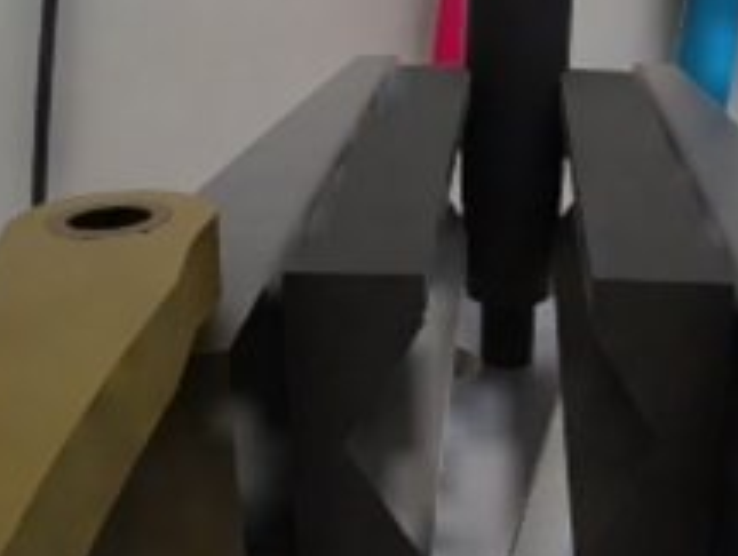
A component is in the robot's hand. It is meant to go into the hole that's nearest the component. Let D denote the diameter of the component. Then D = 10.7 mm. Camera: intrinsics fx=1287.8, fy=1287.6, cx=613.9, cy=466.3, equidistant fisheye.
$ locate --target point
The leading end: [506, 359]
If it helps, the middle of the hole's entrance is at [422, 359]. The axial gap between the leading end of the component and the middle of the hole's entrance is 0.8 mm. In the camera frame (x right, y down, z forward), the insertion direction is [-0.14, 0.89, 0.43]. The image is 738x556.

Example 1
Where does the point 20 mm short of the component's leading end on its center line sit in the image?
[512, 179]
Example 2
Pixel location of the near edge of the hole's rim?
[418, 380]
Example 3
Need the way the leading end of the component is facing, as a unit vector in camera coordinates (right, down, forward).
[-0.06, 0.89, 0.44]
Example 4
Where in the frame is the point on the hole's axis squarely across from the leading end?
[423, 352]
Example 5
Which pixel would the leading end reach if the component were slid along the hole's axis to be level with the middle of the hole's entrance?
[505, 365]
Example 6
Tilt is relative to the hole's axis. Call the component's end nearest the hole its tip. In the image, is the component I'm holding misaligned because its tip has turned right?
Yes
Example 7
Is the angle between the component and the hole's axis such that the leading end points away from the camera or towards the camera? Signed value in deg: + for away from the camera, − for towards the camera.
0
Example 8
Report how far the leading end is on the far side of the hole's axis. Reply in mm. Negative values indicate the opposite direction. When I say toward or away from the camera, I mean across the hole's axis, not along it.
0.4
